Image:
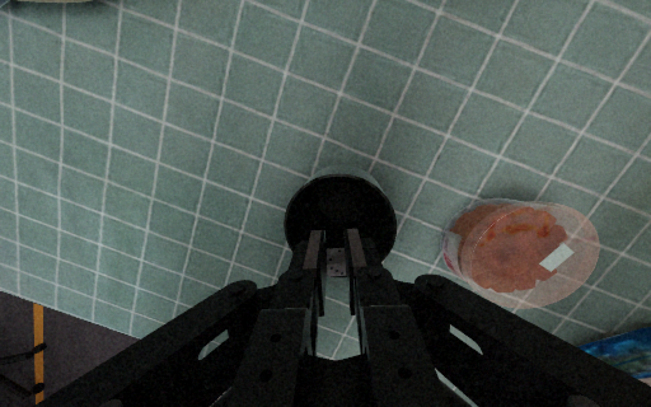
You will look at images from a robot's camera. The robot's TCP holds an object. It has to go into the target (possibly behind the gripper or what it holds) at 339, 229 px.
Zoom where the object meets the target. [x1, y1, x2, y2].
[220, 90, 440, 310]
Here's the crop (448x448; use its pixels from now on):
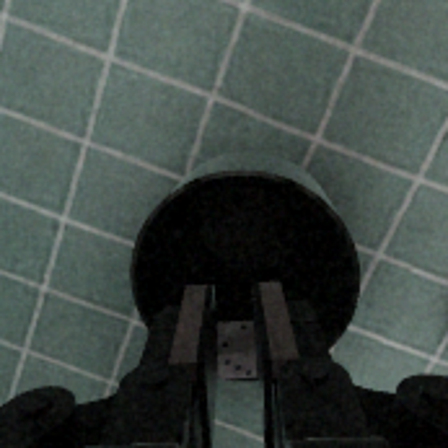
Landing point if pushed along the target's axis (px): (242, 282)
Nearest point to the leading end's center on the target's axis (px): (237, 333)
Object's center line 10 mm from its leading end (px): (237, 363)
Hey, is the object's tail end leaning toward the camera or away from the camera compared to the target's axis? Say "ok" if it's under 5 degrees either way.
Away
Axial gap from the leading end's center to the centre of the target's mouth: 34 mm
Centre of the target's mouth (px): (243, 282)
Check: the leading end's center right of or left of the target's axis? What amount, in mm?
0 mm
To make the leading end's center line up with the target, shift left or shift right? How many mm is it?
0 mm
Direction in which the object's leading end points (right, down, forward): [0.00, -0.64, 0.77]
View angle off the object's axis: 51 degrees
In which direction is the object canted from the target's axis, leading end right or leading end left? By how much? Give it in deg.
7 degrees left
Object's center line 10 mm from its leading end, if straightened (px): (234, 352)
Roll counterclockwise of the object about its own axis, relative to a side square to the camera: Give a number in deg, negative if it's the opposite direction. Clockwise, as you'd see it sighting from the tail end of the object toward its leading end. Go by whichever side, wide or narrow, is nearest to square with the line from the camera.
5
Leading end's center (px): (236, 332)
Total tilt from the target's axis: 22 degrees
